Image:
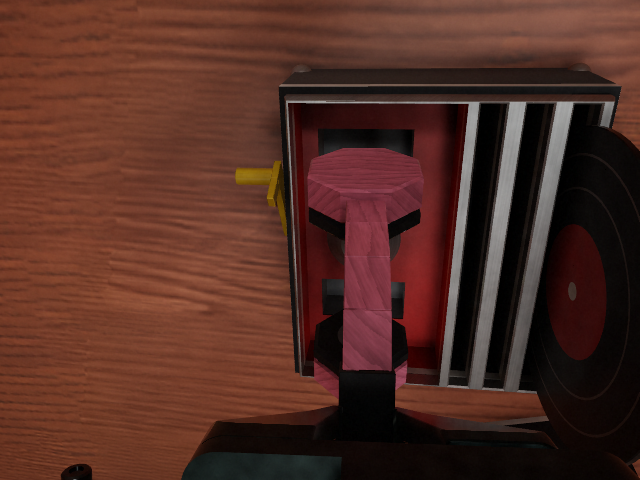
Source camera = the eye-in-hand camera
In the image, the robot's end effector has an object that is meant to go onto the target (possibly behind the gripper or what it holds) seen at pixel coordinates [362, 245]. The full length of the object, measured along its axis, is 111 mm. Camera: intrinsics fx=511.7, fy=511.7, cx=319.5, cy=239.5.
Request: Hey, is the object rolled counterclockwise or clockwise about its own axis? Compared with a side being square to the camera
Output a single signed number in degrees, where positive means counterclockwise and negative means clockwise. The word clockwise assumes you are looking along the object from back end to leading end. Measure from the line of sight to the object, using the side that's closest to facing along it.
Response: -2
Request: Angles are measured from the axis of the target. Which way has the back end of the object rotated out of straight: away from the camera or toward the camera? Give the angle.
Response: Away from the camera, 3°
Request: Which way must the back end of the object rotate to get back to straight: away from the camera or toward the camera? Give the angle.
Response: Toward the camera, 3°
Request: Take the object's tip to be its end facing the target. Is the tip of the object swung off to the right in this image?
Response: No.
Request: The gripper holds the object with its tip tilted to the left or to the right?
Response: The tip is tilted to the left.
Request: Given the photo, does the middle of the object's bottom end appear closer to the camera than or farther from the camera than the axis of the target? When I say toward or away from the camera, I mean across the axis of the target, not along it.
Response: Closer
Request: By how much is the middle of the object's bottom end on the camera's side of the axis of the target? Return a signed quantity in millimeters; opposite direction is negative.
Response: +1.7
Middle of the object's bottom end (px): [361, 253]
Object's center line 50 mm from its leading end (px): [362, 320]
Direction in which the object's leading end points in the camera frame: [0.06, -0.51, 0.86]
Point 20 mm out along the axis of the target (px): [360, 264]
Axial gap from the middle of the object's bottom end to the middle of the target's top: 12.3 mm
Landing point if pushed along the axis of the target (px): [362, 242]
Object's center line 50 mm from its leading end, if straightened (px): [354, 313]
